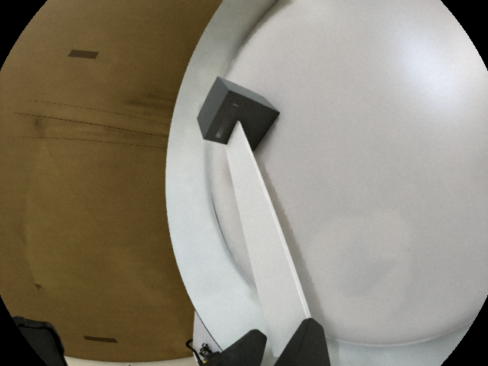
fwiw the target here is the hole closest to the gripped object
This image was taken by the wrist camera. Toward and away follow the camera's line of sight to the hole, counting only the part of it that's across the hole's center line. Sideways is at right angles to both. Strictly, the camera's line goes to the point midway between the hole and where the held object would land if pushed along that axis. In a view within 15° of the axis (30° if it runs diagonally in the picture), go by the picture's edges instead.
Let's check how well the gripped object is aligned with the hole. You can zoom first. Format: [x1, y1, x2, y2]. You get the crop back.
[170, 90, 330, 250]
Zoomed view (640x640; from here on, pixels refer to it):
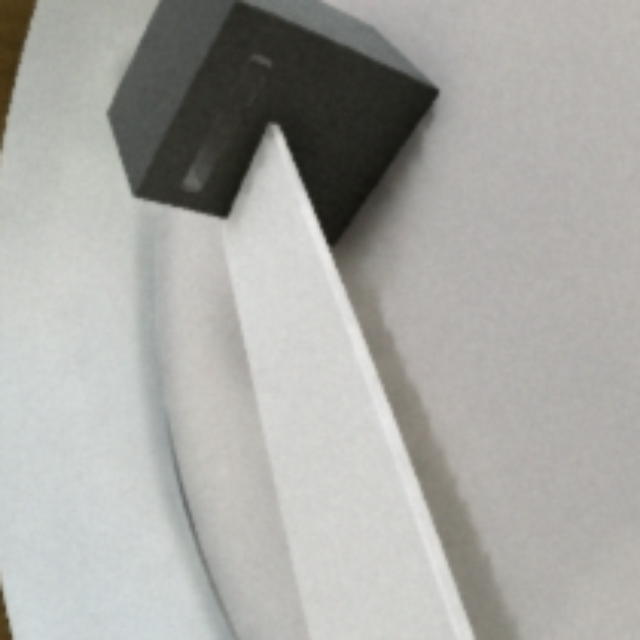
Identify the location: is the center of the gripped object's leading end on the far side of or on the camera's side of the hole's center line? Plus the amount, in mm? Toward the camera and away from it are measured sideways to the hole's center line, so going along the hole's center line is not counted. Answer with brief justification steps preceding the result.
Leading end at (248, 179), hole at (224, 126)
Gap along the axis ≈ 1.2 mm
Pushed straight in, it lands at (247, 177)
Its miss has a component of 55.8 px away from the camera
Scale that way ≈ 2.84 px/mm
Offset = 55.8 / 2.84 = 19.6 mm
So: 19.6 mm to the far side
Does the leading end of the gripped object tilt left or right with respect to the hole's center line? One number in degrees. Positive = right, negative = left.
+6
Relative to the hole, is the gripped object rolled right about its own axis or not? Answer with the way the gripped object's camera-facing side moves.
No
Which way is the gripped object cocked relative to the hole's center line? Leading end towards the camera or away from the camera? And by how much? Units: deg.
9° away
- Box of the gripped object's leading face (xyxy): [221, 122, 278, 232]
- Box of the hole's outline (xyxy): [182, 59, 269, 188]
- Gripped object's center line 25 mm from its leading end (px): (262, 226)
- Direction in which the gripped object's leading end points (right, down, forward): [-0.19, -0.69, 0.70]
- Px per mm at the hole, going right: 3.7
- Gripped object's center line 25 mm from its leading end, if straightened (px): (276, 231)
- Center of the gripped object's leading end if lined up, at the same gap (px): (225, 128)
